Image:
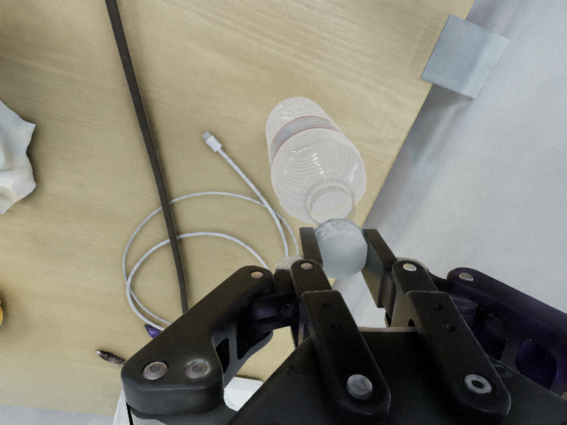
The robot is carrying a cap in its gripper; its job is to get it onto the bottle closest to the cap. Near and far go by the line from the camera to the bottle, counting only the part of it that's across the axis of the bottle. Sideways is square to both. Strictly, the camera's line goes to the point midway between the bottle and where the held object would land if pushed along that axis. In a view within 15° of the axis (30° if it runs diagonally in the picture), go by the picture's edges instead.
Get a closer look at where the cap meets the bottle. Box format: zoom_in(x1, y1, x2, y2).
zoom_in(280, 130, 410, 260)
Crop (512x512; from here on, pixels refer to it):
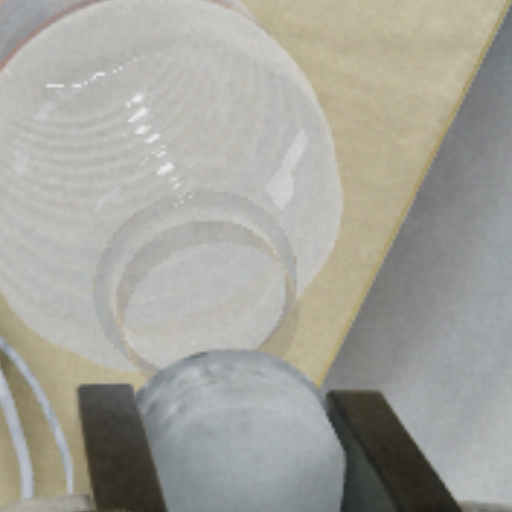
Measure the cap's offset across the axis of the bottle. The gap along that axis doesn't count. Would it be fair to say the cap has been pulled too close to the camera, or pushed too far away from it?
pushed
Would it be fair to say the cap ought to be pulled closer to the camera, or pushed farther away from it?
pulled
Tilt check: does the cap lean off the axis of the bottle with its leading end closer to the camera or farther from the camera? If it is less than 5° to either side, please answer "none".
farther
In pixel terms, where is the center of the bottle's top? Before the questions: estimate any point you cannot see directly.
(200, 298)
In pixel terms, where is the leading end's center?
(223, 451)
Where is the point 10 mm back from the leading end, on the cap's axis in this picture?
(238, 488)
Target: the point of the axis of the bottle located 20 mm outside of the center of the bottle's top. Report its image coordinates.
(230, 367)
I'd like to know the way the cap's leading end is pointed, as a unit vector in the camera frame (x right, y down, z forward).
[-0.03, -0.36, 0.93]
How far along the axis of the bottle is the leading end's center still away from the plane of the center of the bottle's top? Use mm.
31.4 mm
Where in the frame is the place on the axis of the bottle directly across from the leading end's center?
(251, 412)
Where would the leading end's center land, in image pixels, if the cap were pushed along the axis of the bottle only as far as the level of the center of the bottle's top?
(177, 333)
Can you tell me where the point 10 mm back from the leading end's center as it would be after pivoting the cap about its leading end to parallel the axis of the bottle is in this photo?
(242, 497)
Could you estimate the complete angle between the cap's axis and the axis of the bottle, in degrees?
8°
